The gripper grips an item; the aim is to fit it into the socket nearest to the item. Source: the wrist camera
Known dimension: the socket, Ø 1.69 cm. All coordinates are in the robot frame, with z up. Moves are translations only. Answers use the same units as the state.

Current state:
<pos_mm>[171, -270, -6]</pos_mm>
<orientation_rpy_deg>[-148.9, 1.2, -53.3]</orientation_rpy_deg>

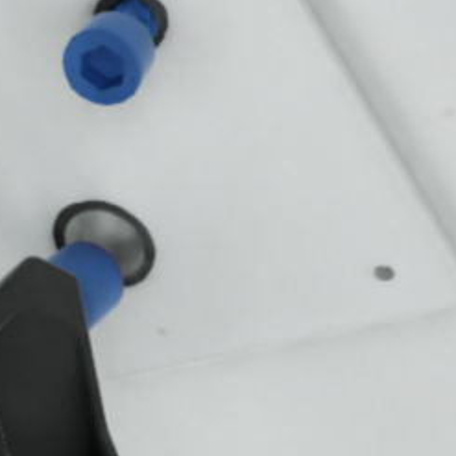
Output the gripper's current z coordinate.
-6 mm

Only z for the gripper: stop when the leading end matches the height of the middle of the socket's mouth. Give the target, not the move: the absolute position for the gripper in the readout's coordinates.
[171, -270, -11]

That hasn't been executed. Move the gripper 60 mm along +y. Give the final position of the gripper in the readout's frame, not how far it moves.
[171, -210, -6]
